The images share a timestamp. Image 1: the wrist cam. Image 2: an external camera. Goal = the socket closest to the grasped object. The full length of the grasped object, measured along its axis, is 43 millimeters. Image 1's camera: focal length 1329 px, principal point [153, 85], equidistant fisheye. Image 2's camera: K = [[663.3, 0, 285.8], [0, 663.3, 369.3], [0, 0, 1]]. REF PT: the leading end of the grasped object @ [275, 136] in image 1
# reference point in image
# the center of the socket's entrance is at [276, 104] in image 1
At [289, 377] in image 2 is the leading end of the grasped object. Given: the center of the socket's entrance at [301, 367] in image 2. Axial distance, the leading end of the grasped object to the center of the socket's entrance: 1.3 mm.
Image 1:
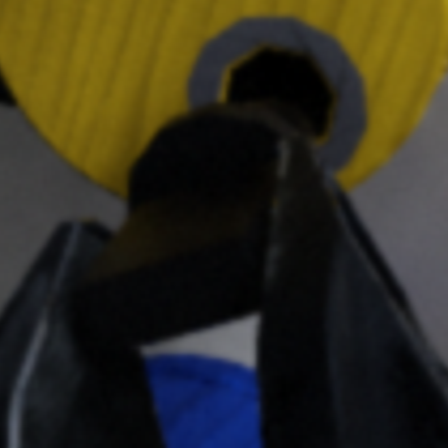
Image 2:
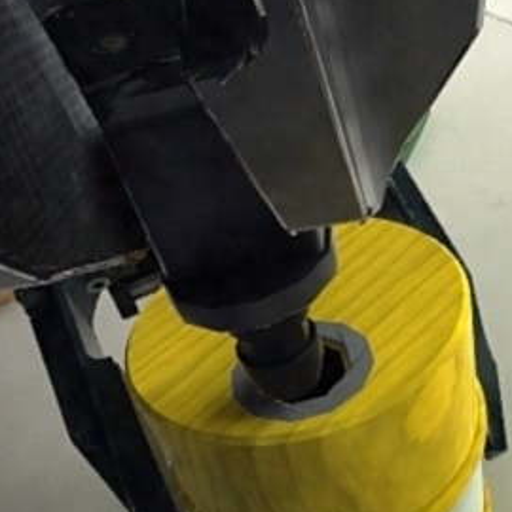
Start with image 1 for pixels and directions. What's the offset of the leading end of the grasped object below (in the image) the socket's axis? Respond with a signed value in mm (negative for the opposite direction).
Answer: 3.6

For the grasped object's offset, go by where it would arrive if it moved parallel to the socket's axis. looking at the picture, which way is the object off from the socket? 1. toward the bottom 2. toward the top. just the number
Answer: 1
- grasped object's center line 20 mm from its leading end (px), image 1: [233, 203]
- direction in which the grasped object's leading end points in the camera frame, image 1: [0.31, -0.32, 0.90]
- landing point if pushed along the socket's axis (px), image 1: [277, 133]
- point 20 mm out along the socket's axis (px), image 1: [233, 163]
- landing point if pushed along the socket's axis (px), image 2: [291, 383]

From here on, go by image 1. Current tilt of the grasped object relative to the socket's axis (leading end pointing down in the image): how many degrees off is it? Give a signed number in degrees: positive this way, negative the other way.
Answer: -1
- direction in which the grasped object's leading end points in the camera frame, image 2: [0.24, 0.70, 0.67]

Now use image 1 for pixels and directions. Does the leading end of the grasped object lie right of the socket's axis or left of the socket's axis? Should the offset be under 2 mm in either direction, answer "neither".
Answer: neither
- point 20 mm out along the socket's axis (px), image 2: [267, 259]
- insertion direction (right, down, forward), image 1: [0.31, -0.30, 0.90]
